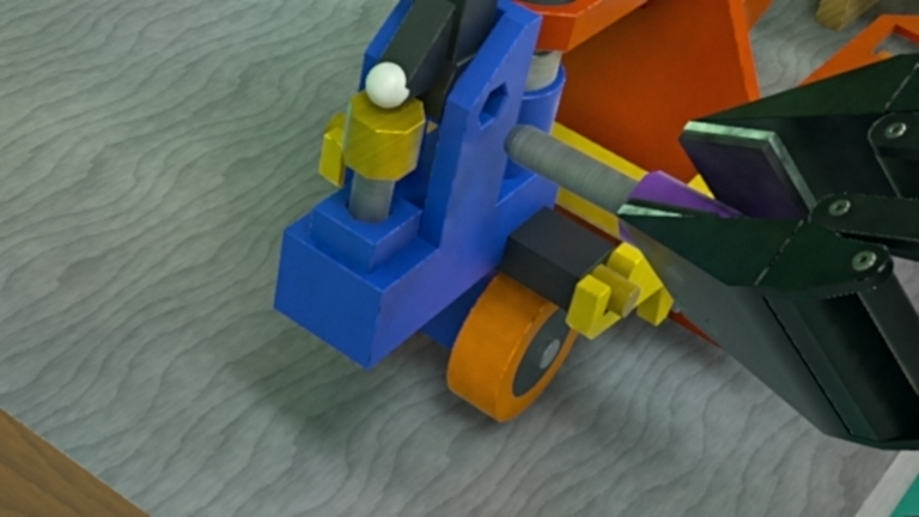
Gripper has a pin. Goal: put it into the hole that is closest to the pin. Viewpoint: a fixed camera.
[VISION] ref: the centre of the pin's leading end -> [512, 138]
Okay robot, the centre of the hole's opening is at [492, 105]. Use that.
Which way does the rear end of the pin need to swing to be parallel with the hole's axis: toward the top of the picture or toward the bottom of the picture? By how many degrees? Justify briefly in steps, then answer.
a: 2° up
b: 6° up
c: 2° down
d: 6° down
Leading end at [512, 138]
20 mm back along its center line: [594, 181]
If it were straight, that would be at [595, 186]
The difference has a component of 4.0 px toward the top of the picture
At about 5.17 px/mm, that's 4.0 / 5.17 = 0.8 mm
Its rear end leans asin(0.8 / 20) = 2° that way, so its leading end points toward the bottom of the picture
=> c
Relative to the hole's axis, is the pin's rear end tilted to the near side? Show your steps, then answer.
If it were straight, the pin would be seen about 69° from end-on
It's seen about 64° from end-on
Its rear end leans 69 - 64 = 5° to the near side, so its leading end points to the far side
=> Yes
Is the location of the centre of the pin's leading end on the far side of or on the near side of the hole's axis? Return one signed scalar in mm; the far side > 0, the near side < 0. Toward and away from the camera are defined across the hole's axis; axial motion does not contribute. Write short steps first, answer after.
Leading end at [512, 138], hole at [492, 105]
Gap along the axis ≈ 4.5 mm
Pushed straight in, it lands at [494, 127]
Its miss has a component of 11.9 px to the far side
Scale that way ≈ 1.89 px/mm
Offset = 11.9 / 1.89 = 6.3 mm
=> 6.3
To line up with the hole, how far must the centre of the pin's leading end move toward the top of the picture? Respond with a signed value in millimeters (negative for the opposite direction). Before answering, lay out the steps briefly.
Leading end at [512, 138], hole at [492, 105]
Gap along the axis ≈ 4.5 mm
Pushed straight in, it lands at [494, 127]
Its miss has a component of 18.4 px toward the bottom of the picture
Scale that way ≈ 5.07 px/mm
Offset = 18.4 / 5.07 = 3.6 mm
=> 3.6
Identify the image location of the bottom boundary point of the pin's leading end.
[503, 154]
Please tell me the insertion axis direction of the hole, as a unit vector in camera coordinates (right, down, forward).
[-0.80, -0.50, 0.35]
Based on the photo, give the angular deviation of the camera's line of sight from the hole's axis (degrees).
68
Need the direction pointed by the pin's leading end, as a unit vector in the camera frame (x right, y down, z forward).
[-0.78, -0.45, 0.43]
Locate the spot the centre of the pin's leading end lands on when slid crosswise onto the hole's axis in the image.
[511, 116]
